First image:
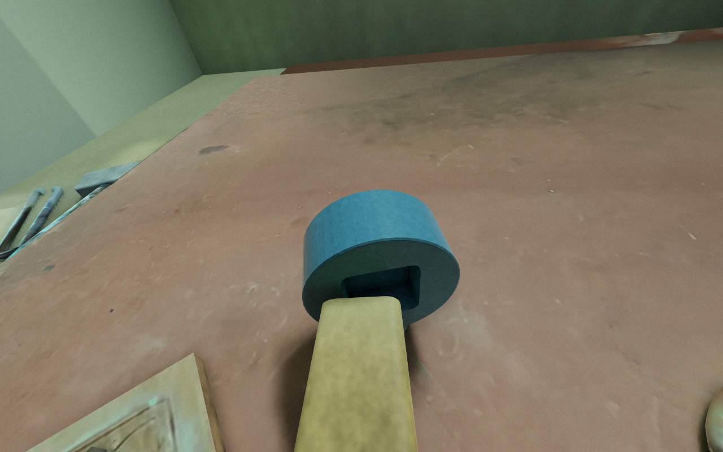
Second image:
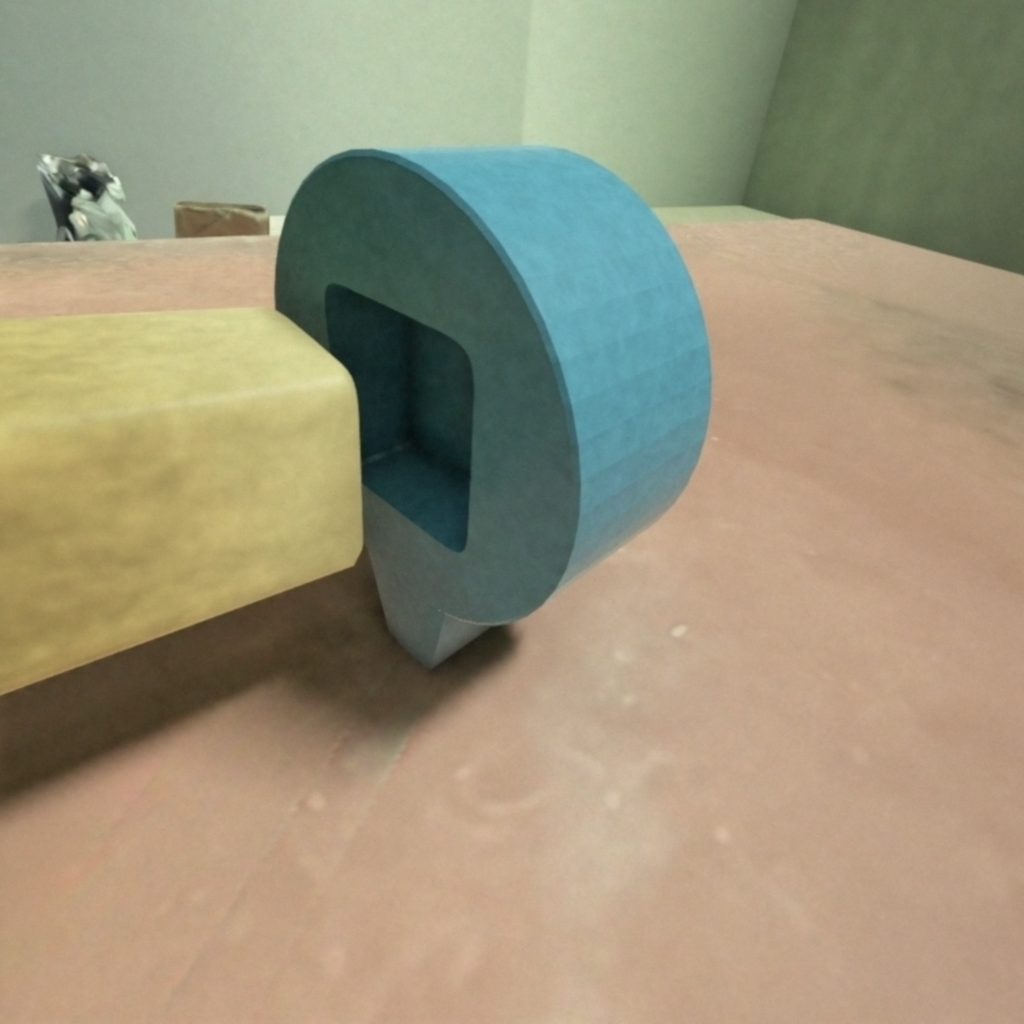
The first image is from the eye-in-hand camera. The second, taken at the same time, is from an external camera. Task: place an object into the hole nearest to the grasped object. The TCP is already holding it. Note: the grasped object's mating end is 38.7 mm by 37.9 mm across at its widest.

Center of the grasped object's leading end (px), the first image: (364, 317)
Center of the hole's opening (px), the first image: (382, 294)
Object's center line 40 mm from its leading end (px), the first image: (362, 407)
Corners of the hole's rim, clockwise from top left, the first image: (338, 278), (421, 263), (419, 307), (350, 320)
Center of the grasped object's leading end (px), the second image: (322, 433)
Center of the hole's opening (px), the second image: (395, 421)
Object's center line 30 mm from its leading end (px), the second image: (132, 471)
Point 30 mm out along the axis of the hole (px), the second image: (225, 484)
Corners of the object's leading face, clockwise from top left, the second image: (277, 303), (362, 372), (368, 566), (296, 474)
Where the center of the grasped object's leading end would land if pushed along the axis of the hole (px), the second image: (359, 420)
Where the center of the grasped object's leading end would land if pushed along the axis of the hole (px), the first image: (362, 303)

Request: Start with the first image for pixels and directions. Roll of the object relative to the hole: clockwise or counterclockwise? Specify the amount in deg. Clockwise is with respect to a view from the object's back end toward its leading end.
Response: Counterclockwise, 1°

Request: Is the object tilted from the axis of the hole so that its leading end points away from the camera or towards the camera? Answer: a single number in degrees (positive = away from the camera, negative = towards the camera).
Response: 4

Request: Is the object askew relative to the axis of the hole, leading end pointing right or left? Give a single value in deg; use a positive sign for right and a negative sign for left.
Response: 9

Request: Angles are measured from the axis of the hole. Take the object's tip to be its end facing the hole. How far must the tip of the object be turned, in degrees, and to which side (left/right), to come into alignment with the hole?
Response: 9 degrees, left

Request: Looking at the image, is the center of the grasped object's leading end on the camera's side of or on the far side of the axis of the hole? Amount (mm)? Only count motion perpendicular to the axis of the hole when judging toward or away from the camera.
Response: Far side, 4.5 mm

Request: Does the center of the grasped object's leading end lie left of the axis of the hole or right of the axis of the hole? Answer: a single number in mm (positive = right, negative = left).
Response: -11.3

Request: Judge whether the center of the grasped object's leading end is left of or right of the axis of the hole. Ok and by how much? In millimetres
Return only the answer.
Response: Left, 11.3 mm

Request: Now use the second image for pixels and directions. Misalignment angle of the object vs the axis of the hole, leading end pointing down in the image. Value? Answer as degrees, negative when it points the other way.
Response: 8

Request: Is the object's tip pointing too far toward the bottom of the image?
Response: Yes
